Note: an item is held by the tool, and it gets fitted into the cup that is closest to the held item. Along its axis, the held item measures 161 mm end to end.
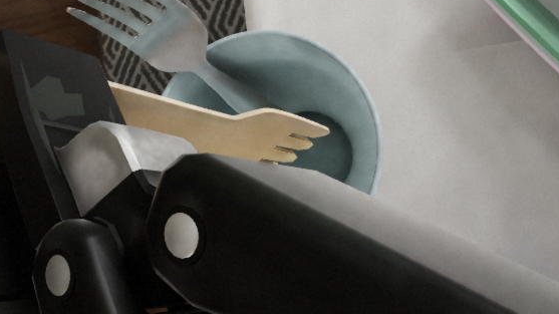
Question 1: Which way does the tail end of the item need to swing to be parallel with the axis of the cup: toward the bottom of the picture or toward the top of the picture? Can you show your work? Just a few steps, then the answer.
Leading end at (301, 152)
50 mm back along its center line: (220, 135)
If it were straight, that would be at (271, 146)
The difference has a component of 12.2 px toward the top of the picture
At about 3.63 px/mm, that's 12.2 / 3.63 = 3.4 mm
Its tail end leans asin(3.4 / 50) = 4° that way, so its leading end points toward the bottom of the picture
So: Down

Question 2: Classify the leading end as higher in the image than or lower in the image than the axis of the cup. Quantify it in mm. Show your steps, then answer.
Leading end at (301, 152), cup at (256, 145)
Gap along the axis ≈ 4.8 mm
Pushed straight in, it lands at (303, 152)
Its miss has a component of 7.3 px toward the bottom of the picture
Scale that way ≈ 2.72 px/mm
Offset = 7.3 / 2.72 = 2.7 mm
So: 2.7 mm lower

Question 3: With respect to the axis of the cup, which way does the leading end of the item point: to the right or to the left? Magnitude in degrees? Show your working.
Leading end at (301, 152)
50 mm back along its center line: (220, 135)
If it were straight, that would be at (271, 146)
The difference has a component of 53.4 px to the left
At about 3.53 px/mm, that's 53.4 / 3.53 = 15.1 mm
Its tail end leans asin(15.1 / 50) = 18° that way, so its leading end points to the right
So: 18 degrees right
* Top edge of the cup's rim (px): (254, 35)
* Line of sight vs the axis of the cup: 14 degrees
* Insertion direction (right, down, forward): [0.37, 0.12, 0.92]
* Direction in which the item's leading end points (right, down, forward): [0.63, 0.17, 0.76]
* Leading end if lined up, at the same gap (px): (253, 145)
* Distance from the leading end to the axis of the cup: 17.7 mm
